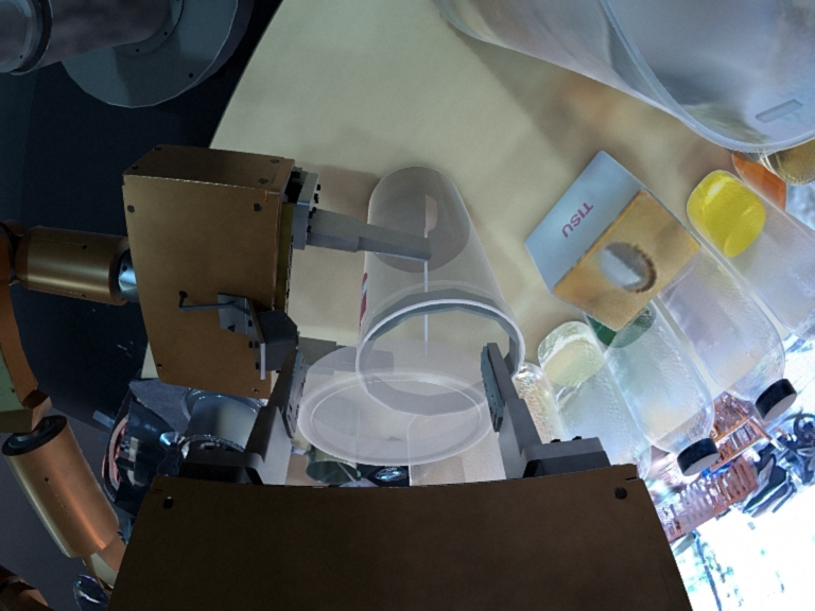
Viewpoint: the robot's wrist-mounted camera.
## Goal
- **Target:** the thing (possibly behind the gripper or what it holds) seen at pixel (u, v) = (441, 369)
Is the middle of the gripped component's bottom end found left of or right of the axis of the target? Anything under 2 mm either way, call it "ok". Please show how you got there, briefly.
Leading end at (395, 399), target at (441, 369)
Gap along the axis ≈ 20.8 mm
Pushed straight on, it lands at (393, 369)
Its miss has a component of 47.6 px left
Scale that way ≈ 1.83 px/mm
Offset = 47.6 / 1.83 = 26.0 mm
Answer: Left
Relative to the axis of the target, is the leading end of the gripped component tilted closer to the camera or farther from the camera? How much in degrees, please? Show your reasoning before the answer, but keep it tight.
If it were straight, the gripped component would be seen about 53° from end-on
It's seen about 58° from end-on
Its back end leans 58 - 53 = 5° farther from the camera, so its leading end points closer to the camera
Answer: 5 deg closer
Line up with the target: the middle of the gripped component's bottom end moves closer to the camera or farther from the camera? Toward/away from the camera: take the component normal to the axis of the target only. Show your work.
Leading end at (395, 399), target at (441, 369)
Gap along the axis ≈ 20.8 mm
Pushed straight on, it lands at (393, 369)
Its miss has a component of 5.0 px closer to the camera
Scale that way ≈ 1.2 px/mm
Offset = 5.0 / 1.2 = 4.2 mm
Answer: Farther
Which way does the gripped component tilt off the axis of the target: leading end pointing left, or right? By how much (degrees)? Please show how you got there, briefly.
Leading end at (395, 399)
10 mm back along its center line: (395, 416)
If it were straight, that would be at (396, 415)
The difference has a component of 0.6 px left
At about 2.01 px/mm, that's 0.6 / 2.01 = 0.3 mm
Its back end leans asin(0.3 / 10) = 2° that way, so its leading end points right
Answer: 2 deg right
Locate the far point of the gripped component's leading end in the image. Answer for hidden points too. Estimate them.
(403, 440)
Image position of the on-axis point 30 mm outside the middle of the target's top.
(448, 413)
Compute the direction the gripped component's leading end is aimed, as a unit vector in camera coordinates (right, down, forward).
[-0.04, -0.71, 0.70]
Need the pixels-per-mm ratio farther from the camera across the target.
1.2
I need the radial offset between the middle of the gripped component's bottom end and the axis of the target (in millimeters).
26.4
